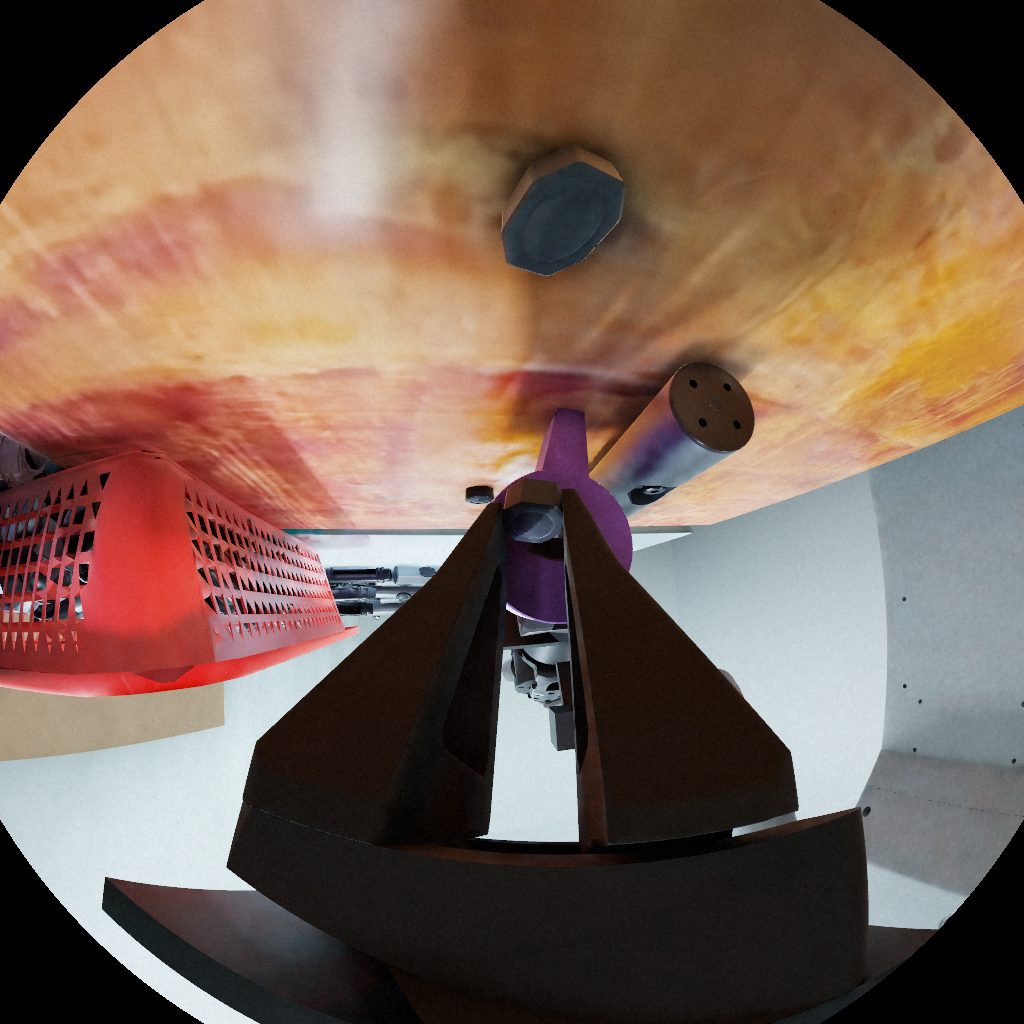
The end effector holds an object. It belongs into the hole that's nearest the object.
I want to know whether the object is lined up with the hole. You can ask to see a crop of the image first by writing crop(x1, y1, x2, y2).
crop(390, 420, 590, 620)
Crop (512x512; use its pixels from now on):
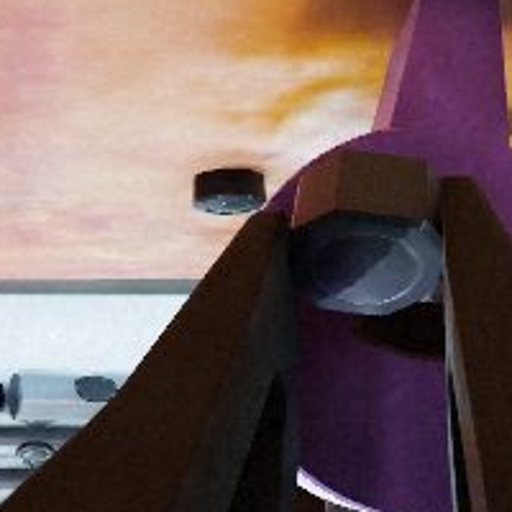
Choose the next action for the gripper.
Tilt the object's tail end 12 deg down in the image, pivoting on its leading end. Shift the object 9.4 mm right and 2.8 mm down in the image. Then slide it straight in.
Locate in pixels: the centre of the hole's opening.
(434, 318)
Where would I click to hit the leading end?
(353, 285)
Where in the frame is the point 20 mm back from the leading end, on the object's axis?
(380, 197)
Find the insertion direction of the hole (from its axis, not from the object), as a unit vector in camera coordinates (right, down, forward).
[-0.10, 0.22, 0.97]
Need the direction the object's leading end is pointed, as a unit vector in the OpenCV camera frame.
[-0.08, 0.42, 0.90]
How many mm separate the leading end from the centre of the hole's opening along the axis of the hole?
Unclear from nearly end-on: probably 0 to 6 mm. A look from the side would help.
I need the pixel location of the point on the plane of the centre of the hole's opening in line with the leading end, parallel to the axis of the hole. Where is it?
(348, 291)
